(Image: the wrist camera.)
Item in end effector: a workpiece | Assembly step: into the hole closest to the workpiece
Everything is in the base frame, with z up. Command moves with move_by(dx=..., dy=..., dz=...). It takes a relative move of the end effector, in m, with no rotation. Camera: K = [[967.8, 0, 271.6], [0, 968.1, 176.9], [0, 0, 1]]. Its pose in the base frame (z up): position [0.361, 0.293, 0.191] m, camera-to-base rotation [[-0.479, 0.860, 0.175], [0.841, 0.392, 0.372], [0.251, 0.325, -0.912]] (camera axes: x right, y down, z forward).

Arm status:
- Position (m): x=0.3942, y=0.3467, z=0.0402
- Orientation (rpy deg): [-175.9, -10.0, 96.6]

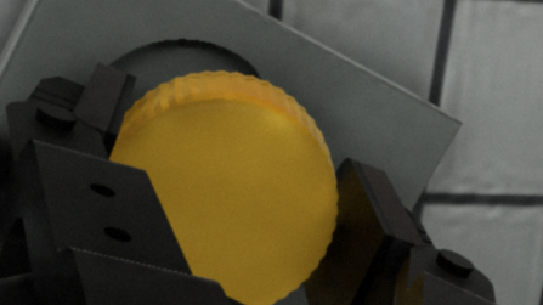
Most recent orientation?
[-175.9, -10.0, 96.6]

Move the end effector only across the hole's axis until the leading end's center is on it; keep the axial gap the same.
move_by(dx=0.0012, dy=-0.0032, dz=0.0000)
